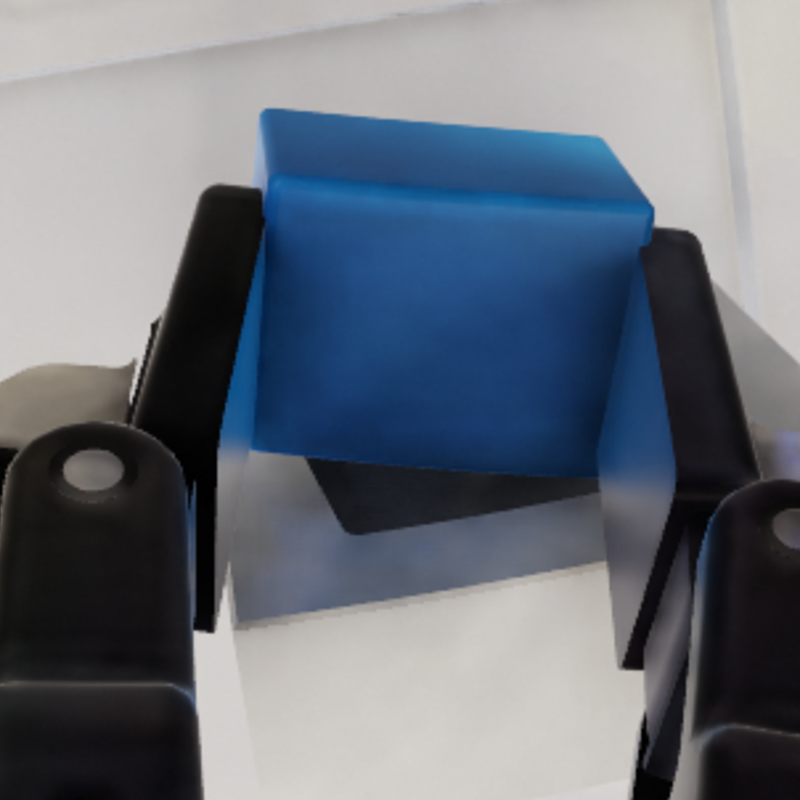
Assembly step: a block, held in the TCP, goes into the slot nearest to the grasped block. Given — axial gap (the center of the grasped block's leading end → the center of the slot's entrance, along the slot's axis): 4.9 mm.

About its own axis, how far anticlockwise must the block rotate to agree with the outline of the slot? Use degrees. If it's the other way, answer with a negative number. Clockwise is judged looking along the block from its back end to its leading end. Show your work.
Across its leading end, its midline runs from (230,407) to (591,437)
Matched to the slot, that would run from (230,423) to (585,421)
So it's rolled about 9° clockwise
Answer: +9
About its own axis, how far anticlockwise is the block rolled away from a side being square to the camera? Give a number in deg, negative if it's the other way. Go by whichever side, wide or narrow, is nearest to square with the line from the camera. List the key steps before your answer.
Across its leading end, its midline runs from (230,407) to (591,437)
Square to the camera, that would run from (232,397) to (593,447)
So it's rolled about 6° anticlockwise
Answer: +6
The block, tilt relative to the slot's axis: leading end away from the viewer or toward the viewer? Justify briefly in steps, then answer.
If it were straight, the block would be seen about 62° from end-on
It's seen about 57° from end-on
Its back end leans 62 - 57 = 5° toward the viewer, so its leading end points away from the viewer
Answer: away
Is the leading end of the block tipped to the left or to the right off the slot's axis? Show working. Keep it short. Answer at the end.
Leading end at (412,424)
20 mm back along its center line: (437,248)
If it were straight, that would be at (397,240)
The difference has a component of 39.5 px to the right
At about 10.56 px/mm, that's 39.5 / 10.56 = 3.7 mm
Its back end leans asin(3.7 / 20) = 11° that way, so its leading end points to the left
Answer: left
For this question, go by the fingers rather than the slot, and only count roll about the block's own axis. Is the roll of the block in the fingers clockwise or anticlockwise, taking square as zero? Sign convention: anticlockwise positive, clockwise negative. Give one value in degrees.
+2
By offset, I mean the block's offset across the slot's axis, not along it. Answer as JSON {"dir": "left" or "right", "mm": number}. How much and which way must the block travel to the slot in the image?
{"dir": "right", "mm": 8.1}
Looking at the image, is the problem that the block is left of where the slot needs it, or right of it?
It's left of it.
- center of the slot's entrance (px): (496,463)
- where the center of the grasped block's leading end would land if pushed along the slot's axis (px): (416,466)
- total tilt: 12 deg
